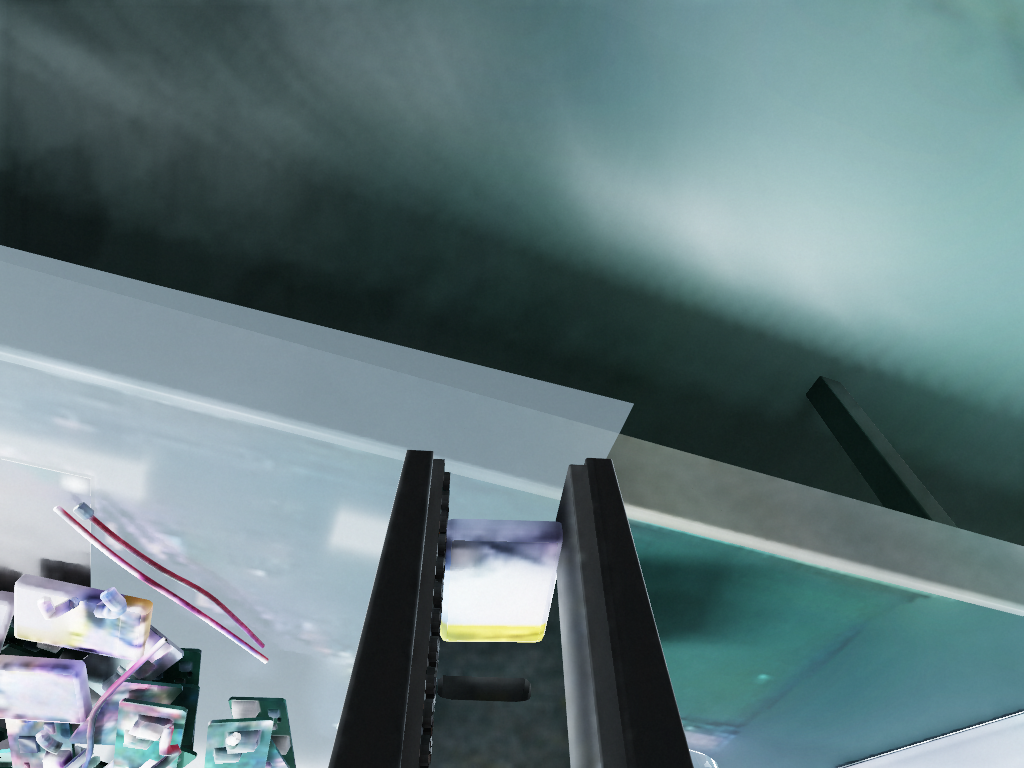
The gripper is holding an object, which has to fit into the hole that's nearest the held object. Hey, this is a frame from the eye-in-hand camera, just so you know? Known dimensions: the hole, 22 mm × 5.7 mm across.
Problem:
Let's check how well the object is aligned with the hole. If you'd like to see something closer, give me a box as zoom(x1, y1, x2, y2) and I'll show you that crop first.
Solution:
zoom(260, 388, 640, 768)
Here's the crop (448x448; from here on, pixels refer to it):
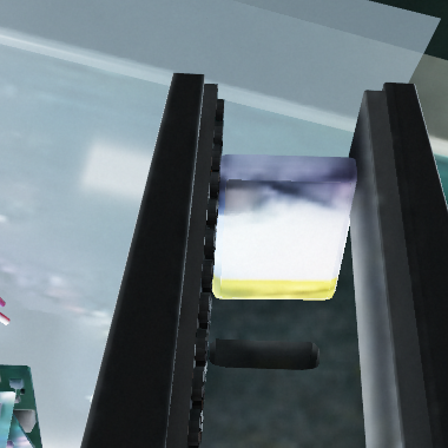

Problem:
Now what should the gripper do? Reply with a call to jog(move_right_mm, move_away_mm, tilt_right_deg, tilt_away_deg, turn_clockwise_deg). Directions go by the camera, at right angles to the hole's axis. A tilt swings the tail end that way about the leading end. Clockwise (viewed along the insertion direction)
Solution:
jog(0.1, 3.4, 0, 2, 2)

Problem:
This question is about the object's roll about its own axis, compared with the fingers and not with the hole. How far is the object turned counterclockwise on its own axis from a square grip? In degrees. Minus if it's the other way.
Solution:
1

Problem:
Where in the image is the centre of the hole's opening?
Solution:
(264, 354)

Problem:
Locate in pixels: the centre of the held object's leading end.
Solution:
(273, 290)

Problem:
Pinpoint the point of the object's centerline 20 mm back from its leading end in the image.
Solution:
(282, 218)

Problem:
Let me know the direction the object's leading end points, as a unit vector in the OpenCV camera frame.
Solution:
[-0.09, 0.81, 0.58]

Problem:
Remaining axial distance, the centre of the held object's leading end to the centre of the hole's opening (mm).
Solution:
26.1 mm

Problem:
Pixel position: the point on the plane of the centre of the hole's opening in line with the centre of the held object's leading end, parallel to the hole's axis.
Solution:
(261, 371)

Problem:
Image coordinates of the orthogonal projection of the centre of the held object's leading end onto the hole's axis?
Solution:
(276, 273)
